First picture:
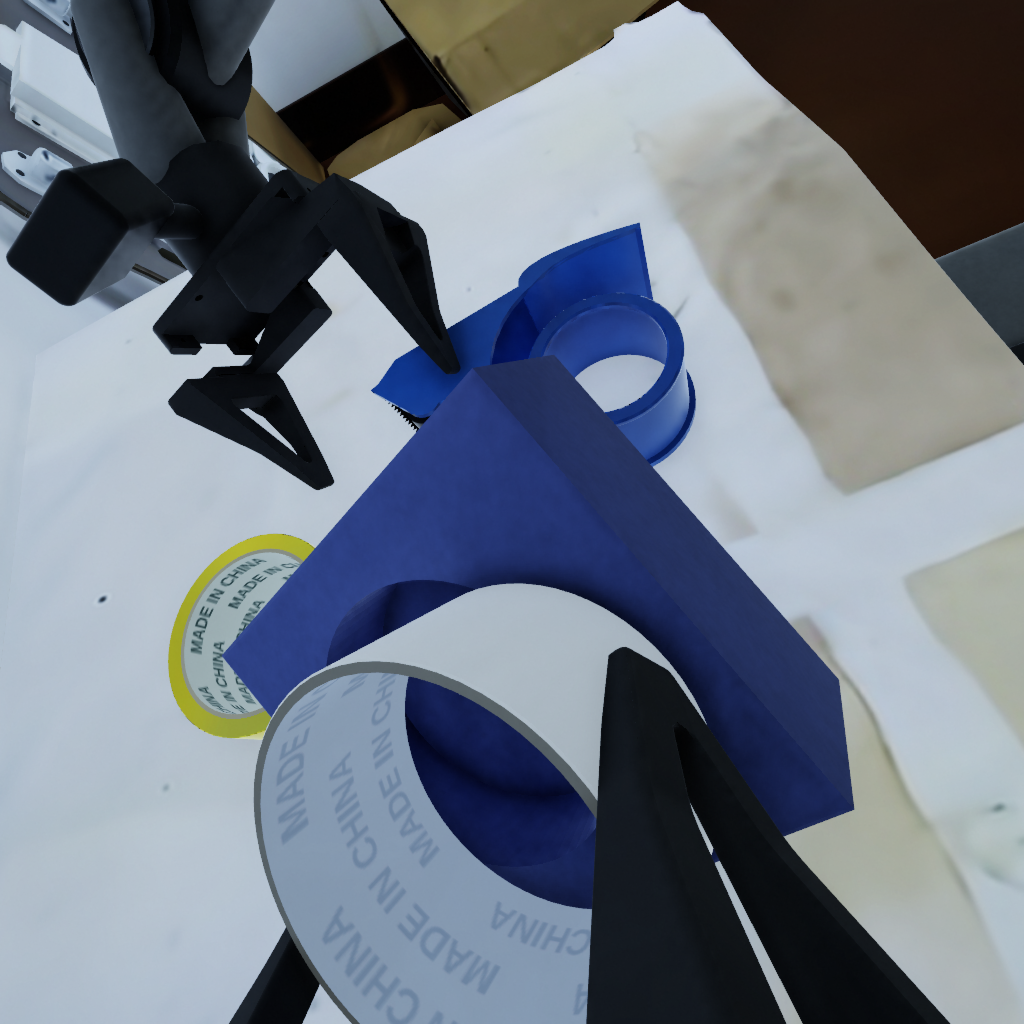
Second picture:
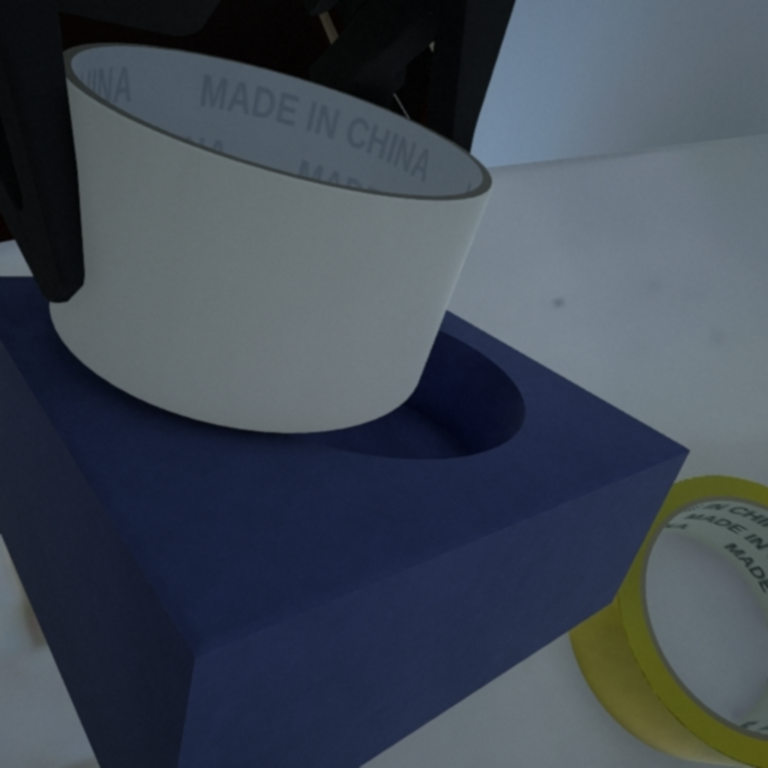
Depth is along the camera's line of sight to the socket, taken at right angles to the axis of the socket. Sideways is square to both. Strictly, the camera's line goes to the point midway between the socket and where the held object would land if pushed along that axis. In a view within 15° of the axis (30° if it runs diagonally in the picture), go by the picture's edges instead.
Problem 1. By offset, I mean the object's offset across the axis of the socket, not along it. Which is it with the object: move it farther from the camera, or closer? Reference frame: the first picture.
Move it farther from the camera, 17 mm.

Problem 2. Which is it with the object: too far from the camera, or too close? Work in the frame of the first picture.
Too close to the camera, 17 mm.

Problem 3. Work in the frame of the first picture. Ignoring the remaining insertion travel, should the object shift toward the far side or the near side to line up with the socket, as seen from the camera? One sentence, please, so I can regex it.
It should shift toward the far side.

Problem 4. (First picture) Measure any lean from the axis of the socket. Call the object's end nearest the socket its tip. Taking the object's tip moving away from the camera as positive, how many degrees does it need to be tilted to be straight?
-4°

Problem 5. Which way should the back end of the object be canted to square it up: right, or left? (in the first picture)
It should be canted right.

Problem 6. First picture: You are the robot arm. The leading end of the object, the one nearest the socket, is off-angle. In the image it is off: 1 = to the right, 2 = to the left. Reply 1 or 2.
1

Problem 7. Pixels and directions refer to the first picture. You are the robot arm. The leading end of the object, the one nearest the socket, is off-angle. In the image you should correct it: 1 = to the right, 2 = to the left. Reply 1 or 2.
2

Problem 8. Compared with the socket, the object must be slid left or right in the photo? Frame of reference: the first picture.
Left
